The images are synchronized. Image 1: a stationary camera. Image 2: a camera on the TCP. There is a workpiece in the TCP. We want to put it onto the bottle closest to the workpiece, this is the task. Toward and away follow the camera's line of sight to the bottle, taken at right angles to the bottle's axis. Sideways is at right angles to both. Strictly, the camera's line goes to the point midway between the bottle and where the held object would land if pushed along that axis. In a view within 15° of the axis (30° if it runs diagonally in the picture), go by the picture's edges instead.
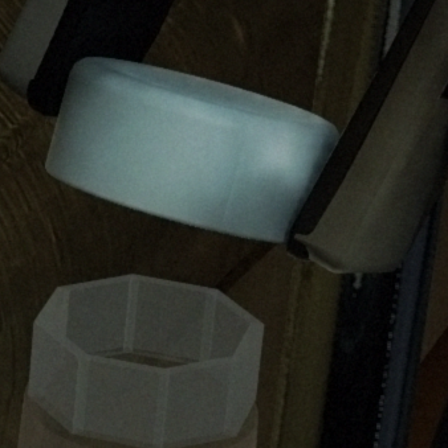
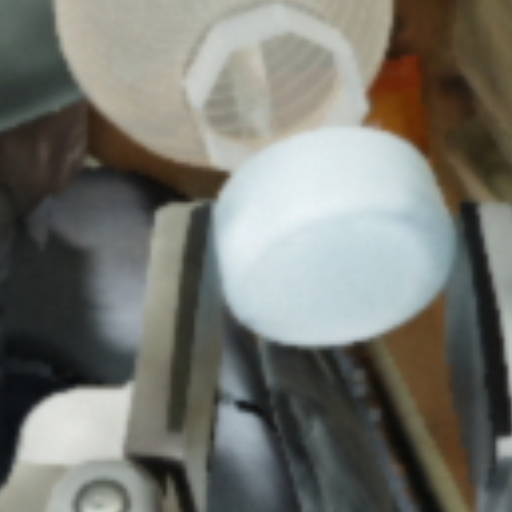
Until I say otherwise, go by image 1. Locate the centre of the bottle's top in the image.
(149,321)
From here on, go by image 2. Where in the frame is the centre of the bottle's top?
(282,108)
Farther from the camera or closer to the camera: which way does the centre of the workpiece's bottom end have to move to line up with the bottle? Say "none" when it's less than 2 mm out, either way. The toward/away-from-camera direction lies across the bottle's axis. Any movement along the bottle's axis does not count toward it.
closer
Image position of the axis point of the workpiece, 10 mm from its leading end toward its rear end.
(341,265)
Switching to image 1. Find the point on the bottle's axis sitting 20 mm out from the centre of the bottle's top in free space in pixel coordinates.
(168,148)
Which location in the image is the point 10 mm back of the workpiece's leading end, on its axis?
(202,116)
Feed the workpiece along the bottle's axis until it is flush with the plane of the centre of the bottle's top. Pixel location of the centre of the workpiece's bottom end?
(170,278)
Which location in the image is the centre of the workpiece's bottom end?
(178,206)
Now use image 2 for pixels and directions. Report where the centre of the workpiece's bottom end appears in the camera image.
(324,207)
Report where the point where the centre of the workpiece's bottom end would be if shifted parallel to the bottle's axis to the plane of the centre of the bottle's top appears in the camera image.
(310,178)
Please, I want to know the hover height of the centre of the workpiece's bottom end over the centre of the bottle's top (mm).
8.6 mm
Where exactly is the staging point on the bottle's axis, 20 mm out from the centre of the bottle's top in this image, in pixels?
(314,174)
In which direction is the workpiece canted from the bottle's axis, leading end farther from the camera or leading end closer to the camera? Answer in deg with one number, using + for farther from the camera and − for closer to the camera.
-17
